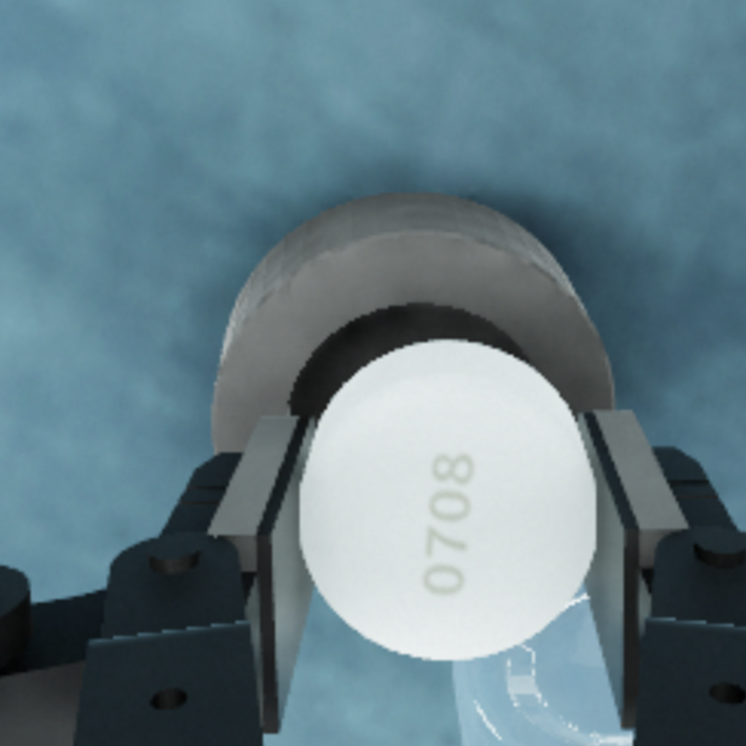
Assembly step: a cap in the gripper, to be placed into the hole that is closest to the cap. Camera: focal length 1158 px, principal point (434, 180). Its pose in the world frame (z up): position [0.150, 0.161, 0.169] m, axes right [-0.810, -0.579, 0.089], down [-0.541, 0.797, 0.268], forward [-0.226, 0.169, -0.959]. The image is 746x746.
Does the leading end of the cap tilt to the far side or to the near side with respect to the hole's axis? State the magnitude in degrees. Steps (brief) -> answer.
If it were straight, the cap would be seen about 30° from end-on
It's seen about 23° from end-on
Its tail end leans 30 - 23 = 7° to the near side, so its leading end points to the far side
=> 7 degrees to the far side
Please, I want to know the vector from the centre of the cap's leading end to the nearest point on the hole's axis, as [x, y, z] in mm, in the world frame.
[2.4, 2.0, 0.0]
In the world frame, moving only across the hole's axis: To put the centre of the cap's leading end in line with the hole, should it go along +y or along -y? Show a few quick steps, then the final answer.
Move right ≈ -3.1 mm, along [-0.71, -0.70, 0.00]
Move to the far side ≈ -0.3 mm, along [-0.70, 0.71, 0.00]
y: -3.1 × -0.7 + -0.3 × 0.71 = 2.0 mm
=> +y
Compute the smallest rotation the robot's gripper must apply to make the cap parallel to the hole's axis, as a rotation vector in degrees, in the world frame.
[-2, -8, 0]
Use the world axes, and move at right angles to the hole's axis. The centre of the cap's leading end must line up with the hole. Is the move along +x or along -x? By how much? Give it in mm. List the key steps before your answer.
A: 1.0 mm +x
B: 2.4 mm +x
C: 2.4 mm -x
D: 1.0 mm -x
Move right ≈ -3.1 mm, along [-0.71, -0.70, 0.00]
Move to the far side ≈ -0.3 mm, along [-0.70, 0.71, 0.00]
x: -3.1 × -0.71 + -0.3 × -0.7 = 2.4 mm
=> B
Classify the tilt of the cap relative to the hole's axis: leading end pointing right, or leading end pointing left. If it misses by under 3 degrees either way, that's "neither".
right
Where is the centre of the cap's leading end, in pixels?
(447, 468)
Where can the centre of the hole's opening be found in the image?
(416, 424)
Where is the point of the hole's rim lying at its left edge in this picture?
(288, 448)
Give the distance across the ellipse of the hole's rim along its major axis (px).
260
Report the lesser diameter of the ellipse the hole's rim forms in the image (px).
233
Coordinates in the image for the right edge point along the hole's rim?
(544, 401)
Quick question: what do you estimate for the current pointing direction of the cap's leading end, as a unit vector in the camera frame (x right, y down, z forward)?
[0.00, -0.16, 0.99]
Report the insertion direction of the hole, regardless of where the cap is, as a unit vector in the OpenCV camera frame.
[-0.09, -0.27, 0.96]
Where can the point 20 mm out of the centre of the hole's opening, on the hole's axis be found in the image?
(428, 499)
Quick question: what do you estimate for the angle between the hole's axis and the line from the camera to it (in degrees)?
28
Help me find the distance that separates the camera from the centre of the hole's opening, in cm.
16.9 cm
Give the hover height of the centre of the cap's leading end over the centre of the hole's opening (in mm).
13.0
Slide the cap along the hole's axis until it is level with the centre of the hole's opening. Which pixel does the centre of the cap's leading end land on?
(438, 422)
